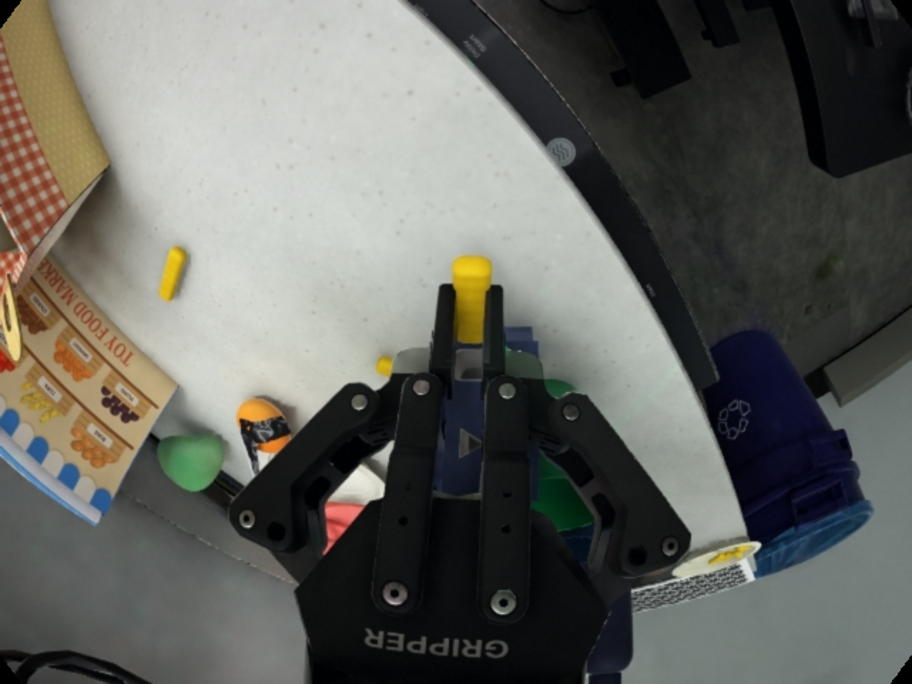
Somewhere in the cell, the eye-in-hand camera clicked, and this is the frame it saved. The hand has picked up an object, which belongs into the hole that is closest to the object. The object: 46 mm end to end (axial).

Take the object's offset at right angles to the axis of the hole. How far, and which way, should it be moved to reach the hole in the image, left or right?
3.6 mm left
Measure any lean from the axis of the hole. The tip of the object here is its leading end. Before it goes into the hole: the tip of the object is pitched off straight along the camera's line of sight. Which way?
Toward the lens
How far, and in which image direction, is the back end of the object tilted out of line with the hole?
10.8° to the right
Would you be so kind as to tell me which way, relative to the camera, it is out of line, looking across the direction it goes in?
Away from the camera
